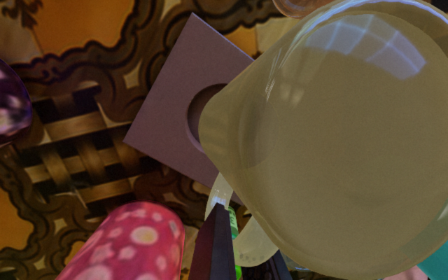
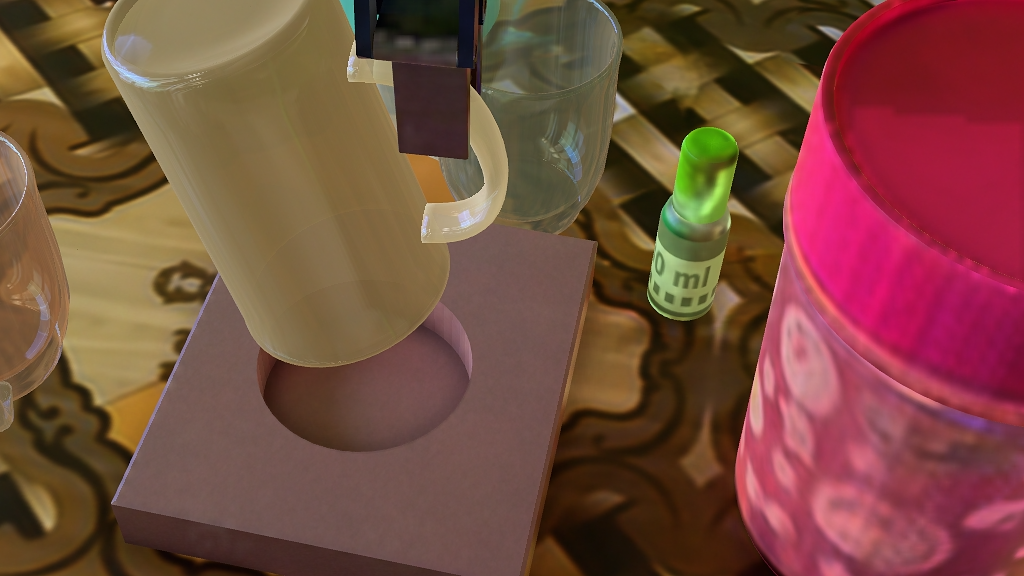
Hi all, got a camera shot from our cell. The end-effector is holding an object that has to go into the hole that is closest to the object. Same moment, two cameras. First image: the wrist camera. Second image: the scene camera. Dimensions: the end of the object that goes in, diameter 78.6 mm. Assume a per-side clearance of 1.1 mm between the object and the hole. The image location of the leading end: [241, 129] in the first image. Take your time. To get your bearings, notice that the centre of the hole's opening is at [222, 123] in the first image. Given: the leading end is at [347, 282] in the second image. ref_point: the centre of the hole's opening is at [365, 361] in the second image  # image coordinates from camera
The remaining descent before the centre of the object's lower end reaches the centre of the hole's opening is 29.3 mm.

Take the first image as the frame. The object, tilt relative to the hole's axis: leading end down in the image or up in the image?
Down
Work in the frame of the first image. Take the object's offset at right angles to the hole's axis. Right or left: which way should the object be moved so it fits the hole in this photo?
left
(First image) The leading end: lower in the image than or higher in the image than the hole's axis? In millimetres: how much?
0.4 mm higher
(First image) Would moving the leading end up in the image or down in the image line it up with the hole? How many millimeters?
0.4 mm down
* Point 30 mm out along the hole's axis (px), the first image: [224, 130]
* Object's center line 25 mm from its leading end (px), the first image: [250, 130]
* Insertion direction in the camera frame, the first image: [-0.06, -0.32, 0.95]
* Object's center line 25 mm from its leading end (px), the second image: [324, 236]
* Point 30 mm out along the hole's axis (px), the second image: [360, 311]
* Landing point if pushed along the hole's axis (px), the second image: [351, 331]
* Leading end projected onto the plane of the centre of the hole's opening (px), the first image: [237, 122]
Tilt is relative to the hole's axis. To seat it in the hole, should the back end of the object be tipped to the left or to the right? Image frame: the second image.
right
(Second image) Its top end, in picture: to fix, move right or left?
right
